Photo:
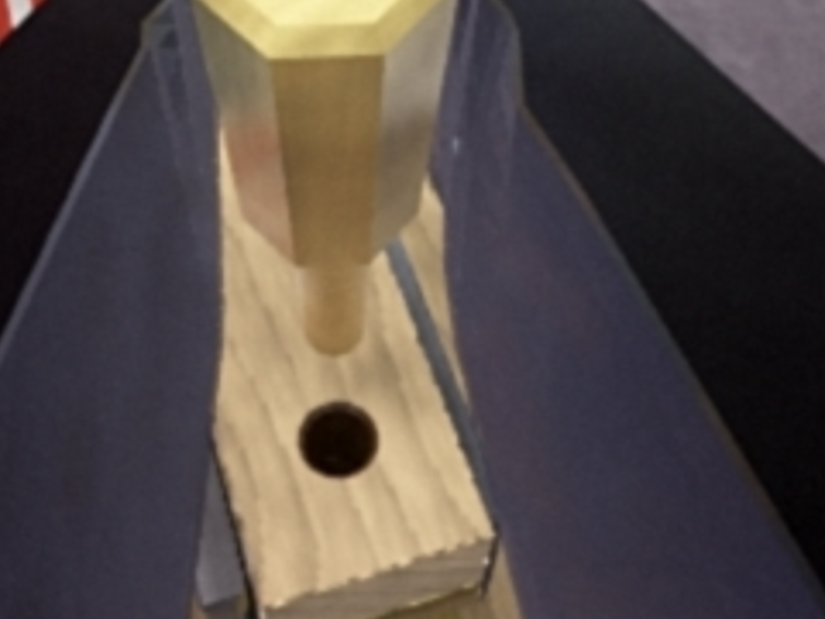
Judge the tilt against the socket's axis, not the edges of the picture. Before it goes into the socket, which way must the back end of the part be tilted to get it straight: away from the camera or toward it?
The back end must be tilted 16° away from the camera.
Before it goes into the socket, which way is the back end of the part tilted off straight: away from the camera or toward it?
The back end is tilted 16° toward the camera.
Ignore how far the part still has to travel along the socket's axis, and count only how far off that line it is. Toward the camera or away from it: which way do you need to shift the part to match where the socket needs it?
Toward
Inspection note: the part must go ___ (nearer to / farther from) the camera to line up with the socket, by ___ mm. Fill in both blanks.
Nearer to, 8.6 mm
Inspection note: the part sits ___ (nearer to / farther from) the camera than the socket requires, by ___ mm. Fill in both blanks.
Farther from, 8.6 mm
